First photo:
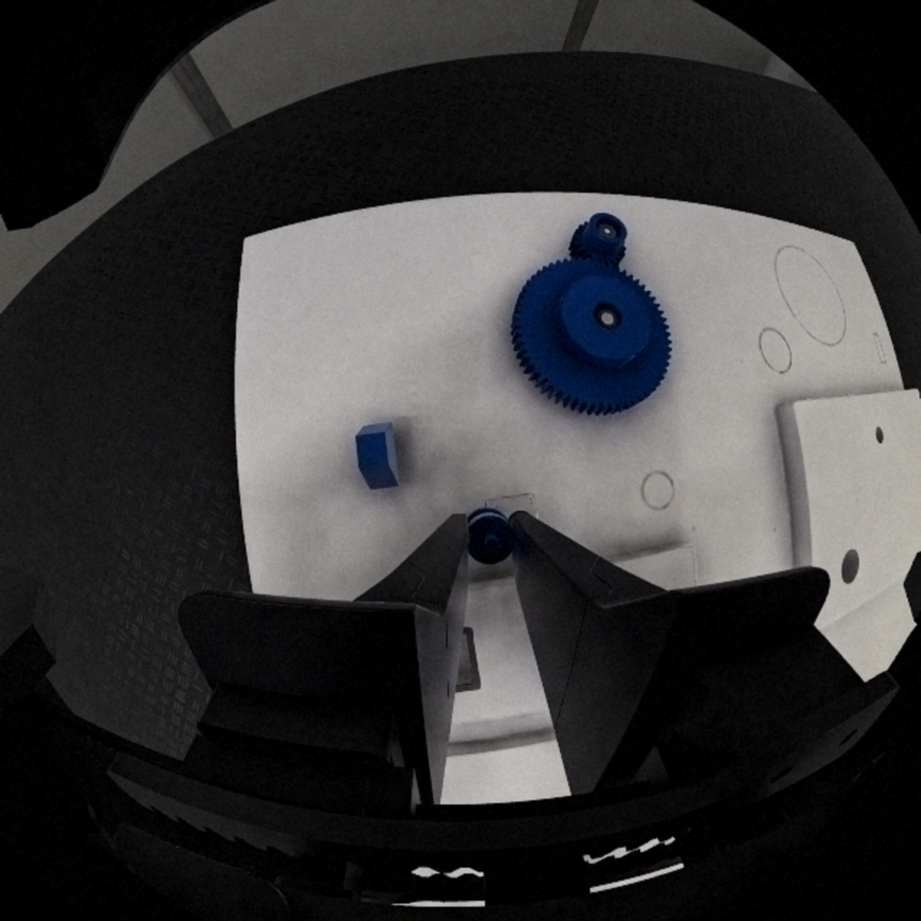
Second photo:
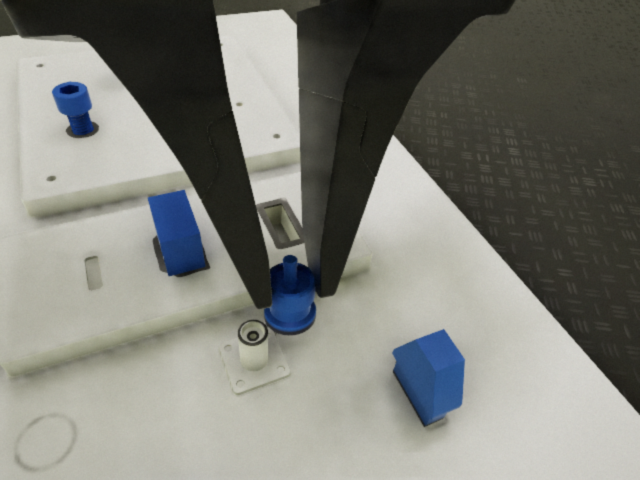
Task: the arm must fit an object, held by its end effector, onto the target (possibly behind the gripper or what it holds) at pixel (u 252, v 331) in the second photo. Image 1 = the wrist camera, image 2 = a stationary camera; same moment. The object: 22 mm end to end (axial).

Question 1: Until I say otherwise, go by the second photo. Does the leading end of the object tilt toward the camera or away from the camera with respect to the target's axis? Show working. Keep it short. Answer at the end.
Leading end at [290, 315]
20 mm back along its center line: [290, 265]
If it were straight, that would be at [292, 271]
The difference has a component of 6.5 px away from the camera
At about 3.05 px/mm, that's 6.5 / 3.05 = 2.1 mm
Its rear end leans asin(2.1 / 20) = 6° that way, so its leading end points toward the camera
Answer: Toward

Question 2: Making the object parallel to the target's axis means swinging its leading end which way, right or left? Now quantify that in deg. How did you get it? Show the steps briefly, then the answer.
Leading end at [290, 315]
20 mm back along its center line: [290, 265]
If it were straight, that would be at [292, 271]
The difference has a component of 2.1 px left
At about 3.94 px/mm, that's 2.1 / 3.94 = 0.5 mm
Its rear end leans asin(0.5 / 20) = 1° that way, so its leading end points right
Answer: 1 degree left

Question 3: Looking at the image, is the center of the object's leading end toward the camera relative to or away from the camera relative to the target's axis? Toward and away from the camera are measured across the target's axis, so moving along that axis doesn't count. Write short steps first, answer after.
Leading end at [290, 315], target at [252, 331]
Gap along the axis ≈ 1.6 mm
Pushed straight on, it lands at [289, 318]
Its miss has a component of 12.3 px away from the camera
Scale that way ≈ 3.04 px/mm
Offset = 12.3 / 3.04 = 4.0 mm
Answer: Away

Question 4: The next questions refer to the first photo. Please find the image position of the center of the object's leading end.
[485, 530]

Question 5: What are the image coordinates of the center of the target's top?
[521, 524]

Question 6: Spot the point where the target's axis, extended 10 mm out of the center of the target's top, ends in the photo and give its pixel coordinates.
[526, 525]

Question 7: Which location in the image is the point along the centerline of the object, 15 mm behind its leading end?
[490, 540]

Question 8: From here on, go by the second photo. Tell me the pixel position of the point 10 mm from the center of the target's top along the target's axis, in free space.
[251, 311]

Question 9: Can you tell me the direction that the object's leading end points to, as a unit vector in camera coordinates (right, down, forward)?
[-0.04, 0.75, 0.66]

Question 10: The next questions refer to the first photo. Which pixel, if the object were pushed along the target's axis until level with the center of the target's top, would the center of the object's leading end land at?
[485, 530]

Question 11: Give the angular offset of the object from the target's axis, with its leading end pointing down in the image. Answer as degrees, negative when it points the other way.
-6

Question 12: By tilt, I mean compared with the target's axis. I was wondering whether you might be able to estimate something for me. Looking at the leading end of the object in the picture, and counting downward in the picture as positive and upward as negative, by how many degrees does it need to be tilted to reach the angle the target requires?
+6°
